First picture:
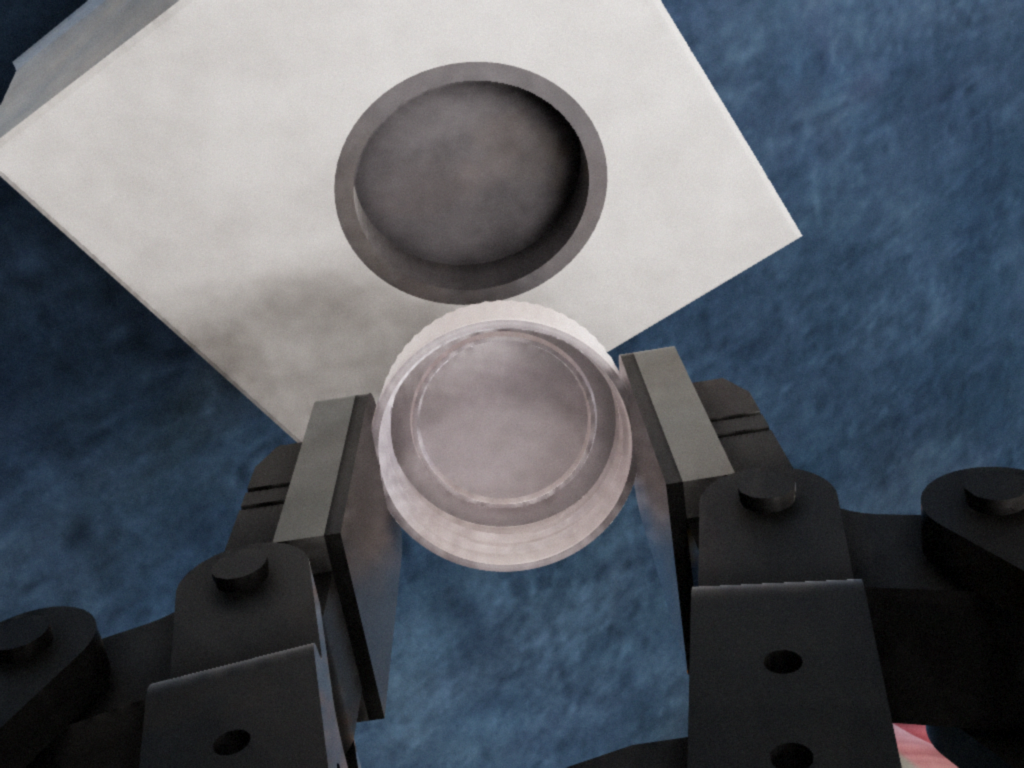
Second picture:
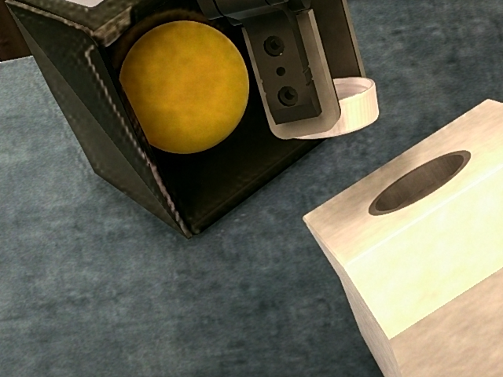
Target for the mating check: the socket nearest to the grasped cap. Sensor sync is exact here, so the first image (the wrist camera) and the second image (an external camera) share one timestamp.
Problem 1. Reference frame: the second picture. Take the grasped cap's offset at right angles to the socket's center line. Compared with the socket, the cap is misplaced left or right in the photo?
Left
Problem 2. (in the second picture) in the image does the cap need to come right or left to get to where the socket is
right
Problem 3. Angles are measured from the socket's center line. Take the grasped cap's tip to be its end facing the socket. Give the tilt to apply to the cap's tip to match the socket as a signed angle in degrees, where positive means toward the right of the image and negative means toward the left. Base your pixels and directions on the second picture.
+20.4°
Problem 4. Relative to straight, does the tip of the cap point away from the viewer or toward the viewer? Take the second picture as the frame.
away
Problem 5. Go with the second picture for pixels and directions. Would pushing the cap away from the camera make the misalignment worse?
Yes
